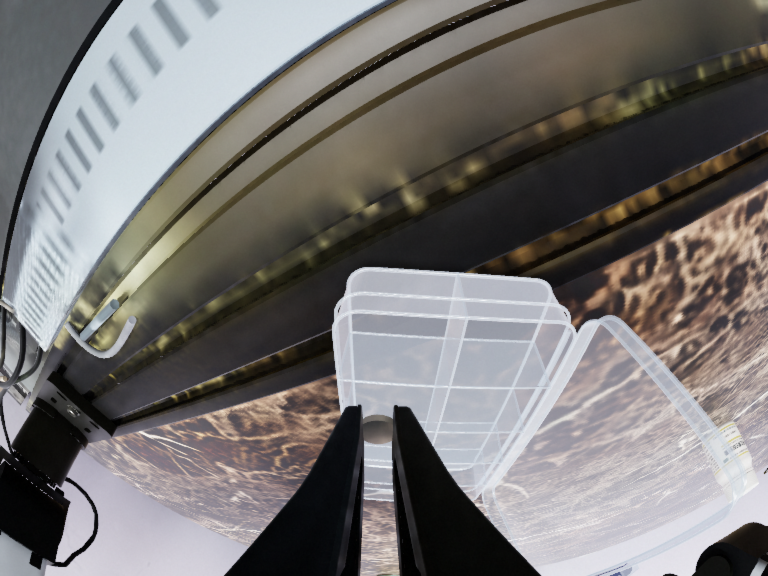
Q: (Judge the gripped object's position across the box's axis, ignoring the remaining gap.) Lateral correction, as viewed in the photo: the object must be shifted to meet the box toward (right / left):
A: Right

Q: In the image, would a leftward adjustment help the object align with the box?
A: No

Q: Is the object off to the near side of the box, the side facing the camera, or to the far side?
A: near

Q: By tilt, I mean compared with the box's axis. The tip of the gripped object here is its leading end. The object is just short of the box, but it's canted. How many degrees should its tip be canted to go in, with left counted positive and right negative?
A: -4°

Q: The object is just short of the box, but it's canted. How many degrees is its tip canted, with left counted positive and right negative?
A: +4°

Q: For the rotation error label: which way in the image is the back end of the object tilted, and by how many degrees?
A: Right, 4°

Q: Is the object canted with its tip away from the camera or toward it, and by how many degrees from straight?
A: Tip away from the camera, 8°

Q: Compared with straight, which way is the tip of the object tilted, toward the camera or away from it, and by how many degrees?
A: Away from the camera, 8°
